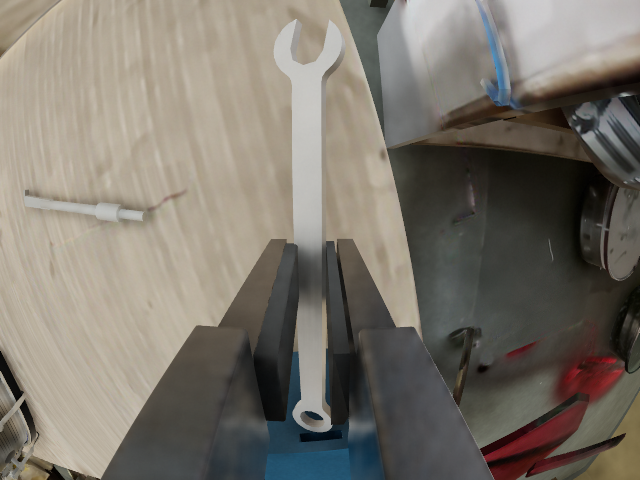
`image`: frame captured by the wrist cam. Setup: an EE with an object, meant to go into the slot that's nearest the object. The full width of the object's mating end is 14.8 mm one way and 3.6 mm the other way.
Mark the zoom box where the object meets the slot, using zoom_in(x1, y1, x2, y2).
zoom_in(230, 300, 390, 460)
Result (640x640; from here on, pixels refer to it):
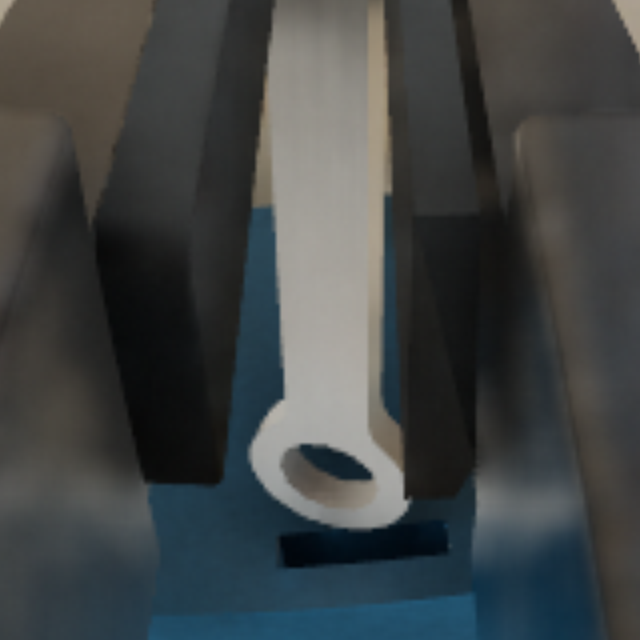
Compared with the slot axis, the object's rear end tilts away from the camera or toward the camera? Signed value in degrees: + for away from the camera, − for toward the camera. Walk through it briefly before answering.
If it were straight, the object would be seen about 41° from end-on
It's seen about 37° from end-on
Its rear end leans 41 - 37 = 4° toward the camera, so its leading end points away from the camera
Answer: -4
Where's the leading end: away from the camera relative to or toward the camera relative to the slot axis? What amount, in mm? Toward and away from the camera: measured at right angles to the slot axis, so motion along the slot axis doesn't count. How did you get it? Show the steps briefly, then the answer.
Leading end at [337, 511], slot at [361, 545]
Gap along the axis ≈ 1.4 mm
Pushed straight in, it lands at [338, 520]
Its miss has a component of 28.2 px away from the camera
Scale that way ≈ 7.85 px/mm
Offset = 28.2 / 7.85 = 3.6 mm
Answer: 3.6 mm away
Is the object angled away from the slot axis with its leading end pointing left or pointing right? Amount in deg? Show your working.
Leading end at [337, 511]
50 mm back along its center line: [322, 63]
If it were straight, that would be at [253, 50]
The difference has a component of 65.4 px right
At about 14.32 px/mm, that's 65.4 / 14.32 = 4.6 mm
Its rear end leans asin(4.6 / 50) = 5° that way, so its leading end points left
Answer: 5° left
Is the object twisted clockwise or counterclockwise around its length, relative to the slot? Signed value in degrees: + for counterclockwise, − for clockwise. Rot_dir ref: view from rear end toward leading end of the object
-21
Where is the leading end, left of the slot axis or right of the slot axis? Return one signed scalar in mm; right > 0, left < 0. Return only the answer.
-1.6
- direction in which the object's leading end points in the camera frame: [0.01, 0.96, 0.27]
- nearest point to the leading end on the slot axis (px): [360, 536]
